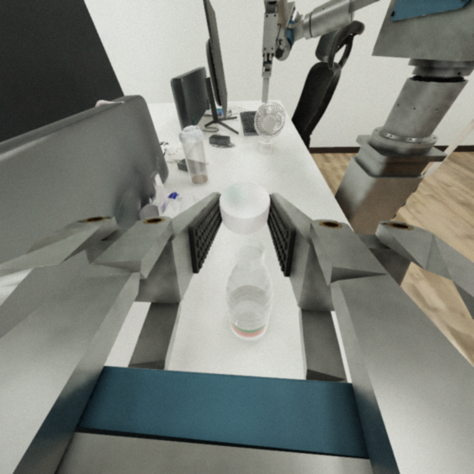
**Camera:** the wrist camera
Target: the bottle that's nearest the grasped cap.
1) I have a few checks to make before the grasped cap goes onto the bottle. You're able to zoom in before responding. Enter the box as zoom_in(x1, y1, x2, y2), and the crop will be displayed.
zoom_in(180, 170, 300, 290)
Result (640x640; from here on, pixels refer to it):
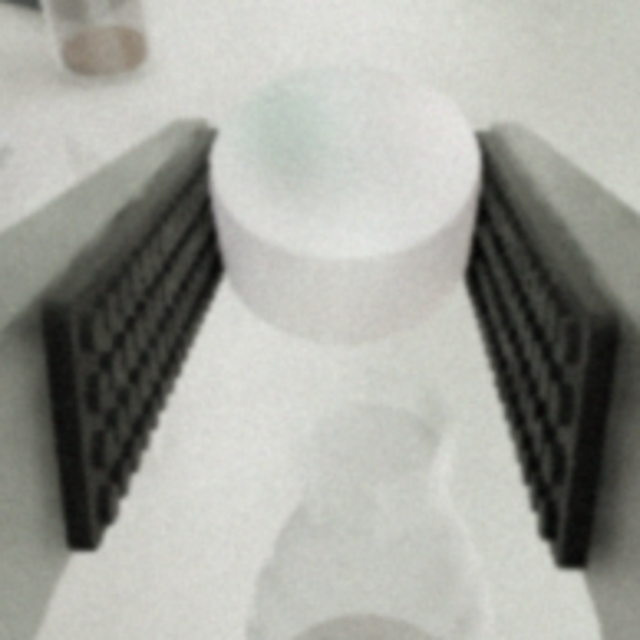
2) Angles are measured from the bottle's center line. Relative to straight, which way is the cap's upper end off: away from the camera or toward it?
Its upper end is off toward the camera.
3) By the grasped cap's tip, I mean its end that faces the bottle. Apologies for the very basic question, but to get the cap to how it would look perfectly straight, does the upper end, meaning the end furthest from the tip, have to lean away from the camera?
Yes
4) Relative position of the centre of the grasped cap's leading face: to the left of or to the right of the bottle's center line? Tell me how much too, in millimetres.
Left, 5 mm
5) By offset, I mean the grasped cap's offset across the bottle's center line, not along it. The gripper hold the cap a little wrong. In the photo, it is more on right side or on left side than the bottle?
Left side
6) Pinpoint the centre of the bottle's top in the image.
[372, 421]
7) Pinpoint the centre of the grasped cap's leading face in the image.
[344, 251]
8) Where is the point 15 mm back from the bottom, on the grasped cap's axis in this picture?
[344, 174]
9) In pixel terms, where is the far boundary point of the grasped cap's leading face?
[346, 163]
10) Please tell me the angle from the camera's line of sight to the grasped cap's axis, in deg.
38.9 degrees
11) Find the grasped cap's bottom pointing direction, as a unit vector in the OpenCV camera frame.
[0.03, 0.54, 0.84]
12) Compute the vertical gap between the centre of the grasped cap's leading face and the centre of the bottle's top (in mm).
37 mm
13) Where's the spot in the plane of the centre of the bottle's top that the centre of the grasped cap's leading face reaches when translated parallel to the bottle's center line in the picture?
[344, 420]
